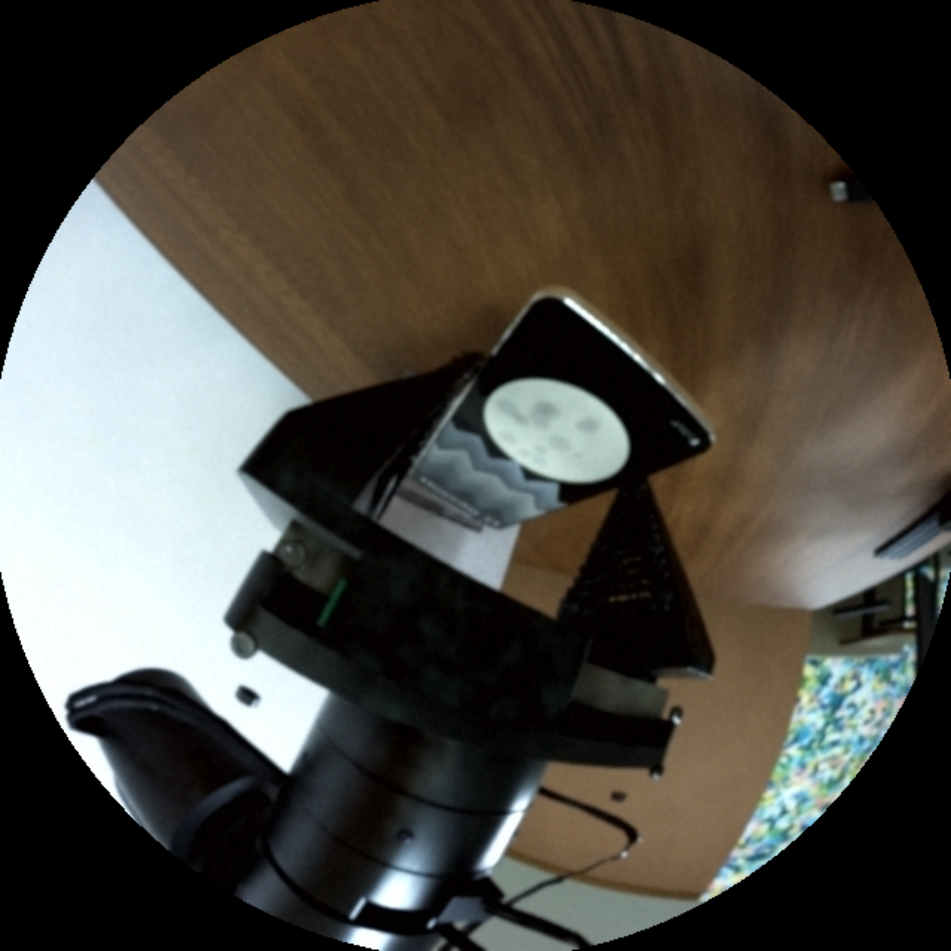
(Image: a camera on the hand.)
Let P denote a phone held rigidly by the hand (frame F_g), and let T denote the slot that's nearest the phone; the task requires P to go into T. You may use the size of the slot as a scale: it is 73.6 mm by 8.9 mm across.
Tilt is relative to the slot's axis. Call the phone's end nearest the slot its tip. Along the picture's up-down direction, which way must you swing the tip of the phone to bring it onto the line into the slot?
Upward
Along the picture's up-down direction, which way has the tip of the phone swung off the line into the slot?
Downward
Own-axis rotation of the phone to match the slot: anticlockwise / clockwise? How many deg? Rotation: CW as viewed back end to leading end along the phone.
Anticlockwise, 6°
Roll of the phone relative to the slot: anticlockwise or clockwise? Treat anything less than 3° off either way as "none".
Clockwise
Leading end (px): (455, 501)
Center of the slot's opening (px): (440, 510)
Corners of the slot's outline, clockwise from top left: (398, 484), (484, 523), (481, 534), (393, 495)
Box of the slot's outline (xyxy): [393, 484, 484, 534]
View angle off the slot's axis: 17°
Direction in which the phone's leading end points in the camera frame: [-0.37, 0.29, 0.88]
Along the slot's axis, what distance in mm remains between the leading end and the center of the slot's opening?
Can't tell exactly from this far: probably 26 to 53 mm. A closer look would help.
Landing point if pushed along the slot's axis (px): (443, 508)
